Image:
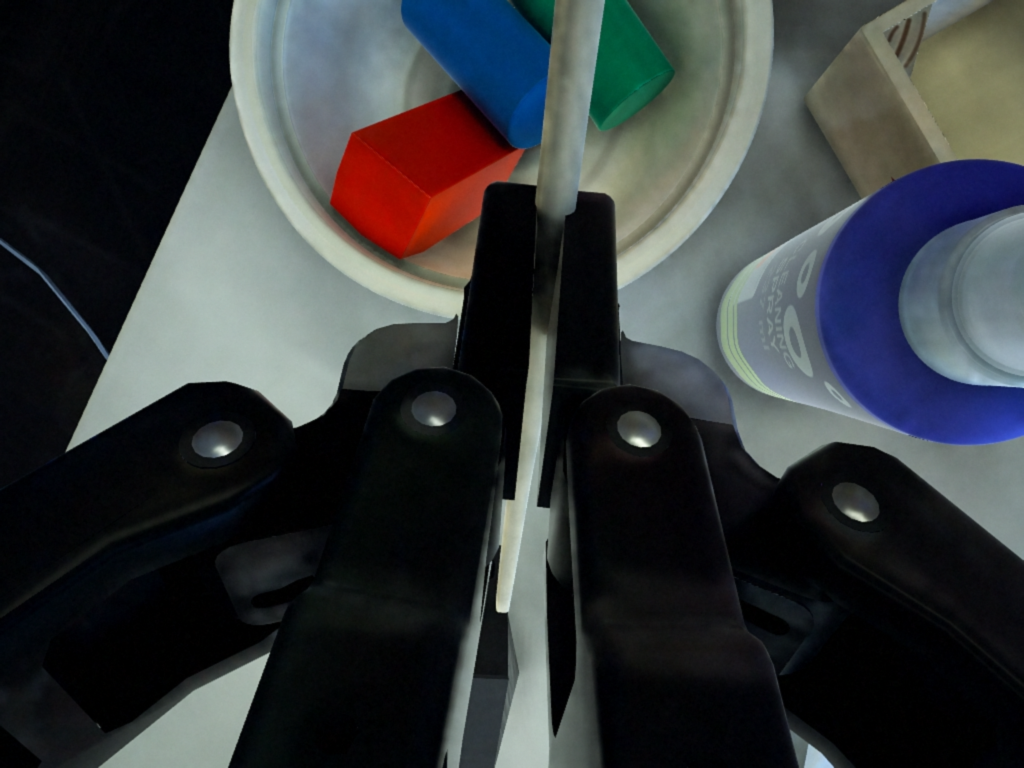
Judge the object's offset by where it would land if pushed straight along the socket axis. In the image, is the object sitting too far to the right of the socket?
Yes
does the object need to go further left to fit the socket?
yes
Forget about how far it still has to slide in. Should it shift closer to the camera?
No
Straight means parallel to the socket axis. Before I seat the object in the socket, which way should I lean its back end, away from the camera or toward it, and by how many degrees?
Away from the camera, by 14 degrees.
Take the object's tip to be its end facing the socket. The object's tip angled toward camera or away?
away
